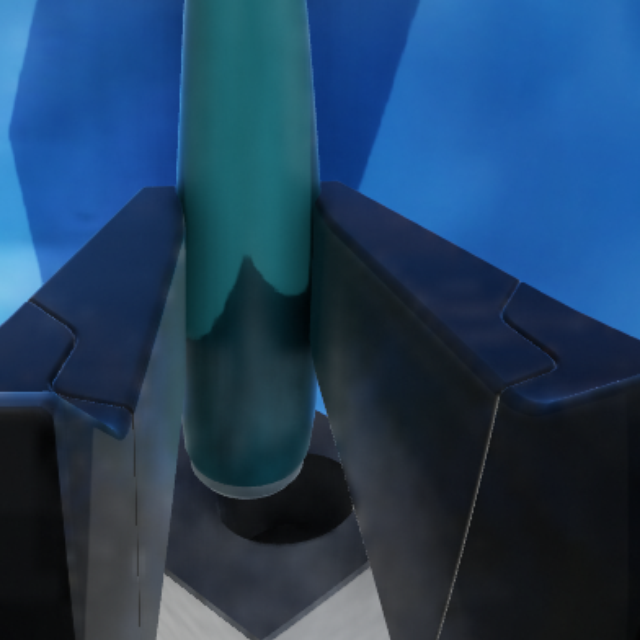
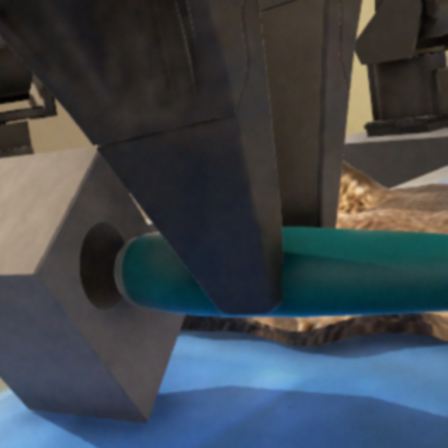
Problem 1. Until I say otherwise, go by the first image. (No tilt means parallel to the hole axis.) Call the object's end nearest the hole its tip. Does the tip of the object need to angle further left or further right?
Further right
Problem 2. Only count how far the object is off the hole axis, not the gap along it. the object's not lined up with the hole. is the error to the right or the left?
to the left
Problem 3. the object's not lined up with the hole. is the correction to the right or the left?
to the right
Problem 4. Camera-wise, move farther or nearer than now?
Nearer
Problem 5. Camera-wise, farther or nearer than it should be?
Farther
